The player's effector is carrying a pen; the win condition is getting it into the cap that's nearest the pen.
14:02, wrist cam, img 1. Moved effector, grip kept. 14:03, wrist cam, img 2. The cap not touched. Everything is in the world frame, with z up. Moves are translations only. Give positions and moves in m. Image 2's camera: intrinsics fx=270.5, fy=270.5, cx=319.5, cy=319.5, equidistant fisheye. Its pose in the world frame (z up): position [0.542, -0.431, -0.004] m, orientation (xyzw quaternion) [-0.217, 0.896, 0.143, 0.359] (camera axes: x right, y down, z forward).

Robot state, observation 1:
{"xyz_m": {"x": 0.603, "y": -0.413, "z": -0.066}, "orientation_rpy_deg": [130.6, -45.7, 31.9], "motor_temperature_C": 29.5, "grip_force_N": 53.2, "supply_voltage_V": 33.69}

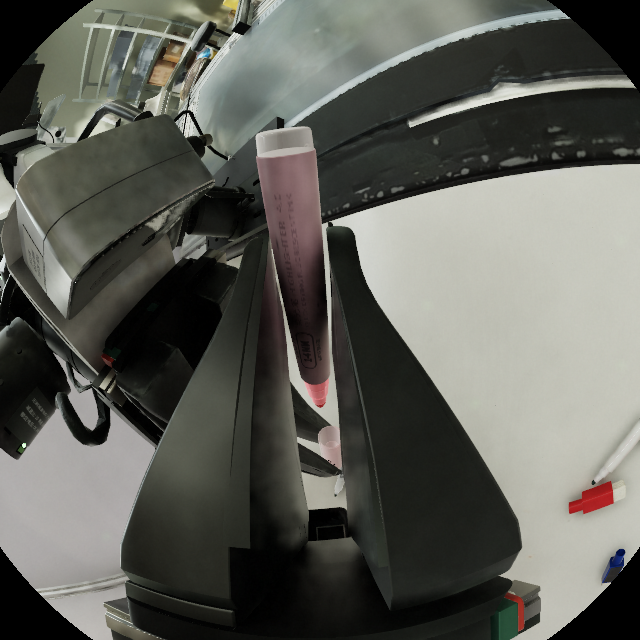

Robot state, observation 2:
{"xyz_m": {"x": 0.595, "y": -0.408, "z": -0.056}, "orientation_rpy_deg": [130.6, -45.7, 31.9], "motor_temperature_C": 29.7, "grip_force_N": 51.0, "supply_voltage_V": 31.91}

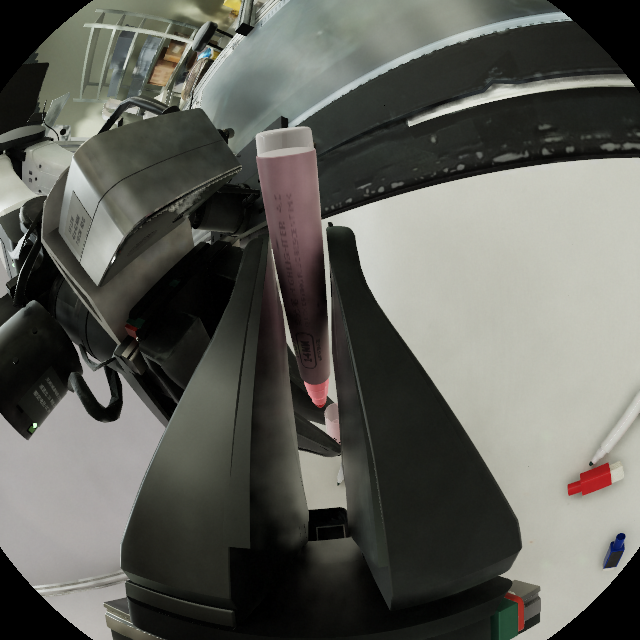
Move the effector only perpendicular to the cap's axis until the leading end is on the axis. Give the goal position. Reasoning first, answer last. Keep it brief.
Now at {"x": 0.595, "y": -0.408, "z": -0.056}
Move by {"x": -0.001, "y": -0.004, "z": -0.008}
x: 0.595 - 0.001 = 0.594
y: -0.408 - 0.004 = -0.412
z: -0.056 - 0.008 = -0.064
Final answer: {"x": 0.594, "y": -0.412, "z": -0.064}

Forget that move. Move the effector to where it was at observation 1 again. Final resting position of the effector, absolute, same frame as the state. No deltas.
{"x": 0.603, "y": -0.413, "z": -0.066}

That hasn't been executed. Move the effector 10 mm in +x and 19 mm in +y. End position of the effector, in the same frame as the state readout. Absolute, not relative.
{"x": 0.605, "y": -0.389, "z": -0.056}
